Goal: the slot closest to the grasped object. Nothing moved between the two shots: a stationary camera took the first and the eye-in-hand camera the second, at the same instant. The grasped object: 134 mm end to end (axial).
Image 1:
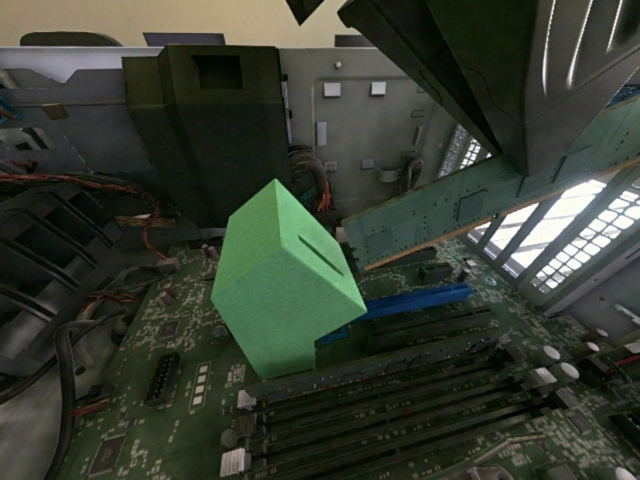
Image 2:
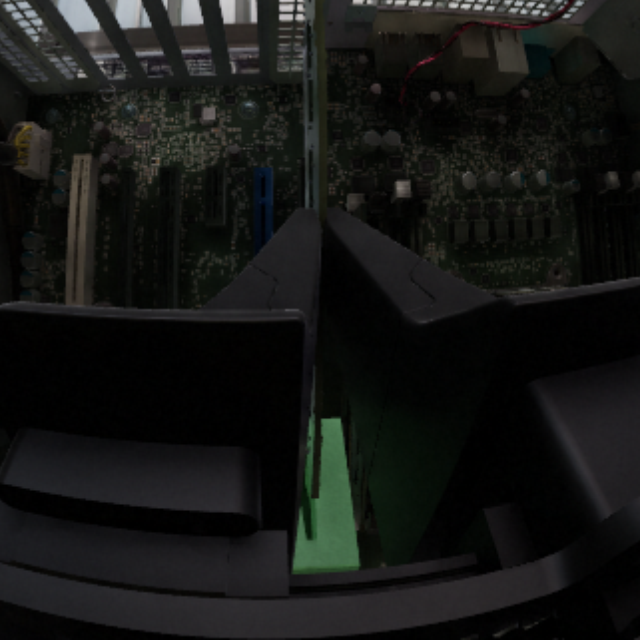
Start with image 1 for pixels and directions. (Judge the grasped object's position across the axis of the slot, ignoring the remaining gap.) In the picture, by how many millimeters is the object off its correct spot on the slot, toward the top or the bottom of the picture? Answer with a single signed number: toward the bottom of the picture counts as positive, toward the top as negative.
+3.1 mm
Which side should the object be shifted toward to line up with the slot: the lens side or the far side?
the lens side
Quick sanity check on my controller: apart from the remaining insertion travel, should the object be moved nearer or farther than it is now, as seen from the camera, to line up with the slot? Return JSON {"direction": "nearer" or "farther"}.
{"direction": "nearer"}
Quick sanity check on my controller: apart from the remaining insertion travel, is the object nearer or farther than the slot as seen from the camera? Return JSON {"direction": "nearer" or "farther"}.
{"direction": "farther"}
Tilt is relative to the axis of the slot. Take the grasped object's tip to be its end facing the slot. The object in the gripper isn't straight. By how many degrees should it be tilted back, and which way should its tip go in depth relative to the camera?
12°, tip away from the camera
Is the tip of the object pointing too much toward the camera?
Yes
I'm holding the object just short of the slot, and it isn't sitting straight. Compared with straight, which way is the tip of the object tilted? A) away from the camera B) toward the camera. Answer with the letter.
B
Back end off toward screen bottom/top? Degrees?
Toward screen bottom, 11°
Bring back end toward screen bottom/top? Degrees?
Toward screen top, 11°
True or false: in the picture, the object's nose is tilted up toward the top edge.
True
